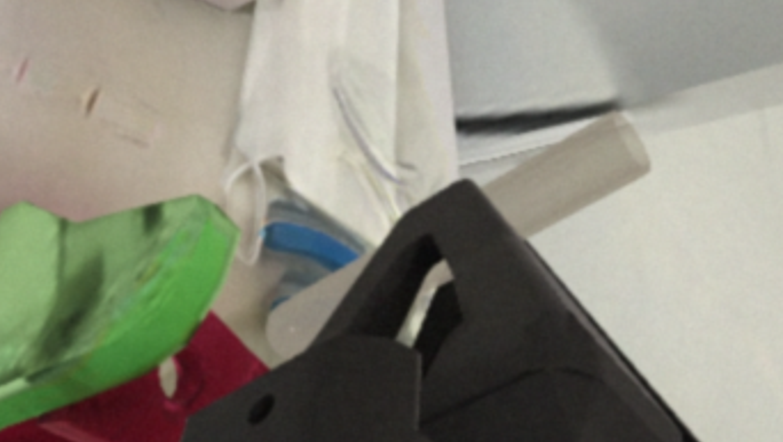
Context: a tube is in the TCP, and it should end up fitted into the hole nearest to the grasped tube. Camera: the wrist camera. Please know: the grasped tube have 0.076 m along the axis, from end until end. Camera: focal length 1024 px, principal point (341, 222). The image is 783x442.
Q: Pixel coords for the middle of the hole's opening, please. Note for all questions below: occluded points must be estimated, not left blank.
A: (183, 371)
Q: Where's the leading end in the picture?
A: (274, 341)
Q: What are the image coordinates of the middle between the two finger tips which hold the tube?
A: (461, 224)
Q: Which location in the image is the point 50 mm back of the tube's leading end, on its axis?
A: (492, 219)
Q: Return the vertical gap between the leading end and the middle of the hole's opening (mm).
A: 37.0 mm
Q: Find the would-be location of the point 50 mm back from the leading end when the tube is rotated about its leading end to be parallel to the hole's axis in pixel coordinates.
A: (503, 305)
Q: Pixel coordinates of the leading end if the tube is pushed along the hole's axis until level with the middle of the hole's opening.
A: (147, 360)
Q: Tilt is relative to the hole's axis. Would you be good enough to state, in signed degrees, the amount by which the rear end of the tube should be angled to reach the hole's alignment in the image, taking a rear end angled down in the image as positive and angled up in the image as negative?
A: +16.6°
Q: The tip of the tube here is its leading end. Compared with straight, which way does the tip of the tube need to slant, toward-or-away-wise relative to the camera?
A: Away from the camera
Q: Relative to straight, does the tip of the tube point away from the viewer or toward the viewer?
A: toward
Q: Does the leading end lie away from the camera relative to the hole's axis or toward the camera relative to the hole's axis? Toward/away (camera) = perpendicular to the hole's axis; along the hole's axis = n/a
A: Toward
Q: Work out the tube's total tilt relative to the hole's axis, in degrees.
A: 17.6 deg
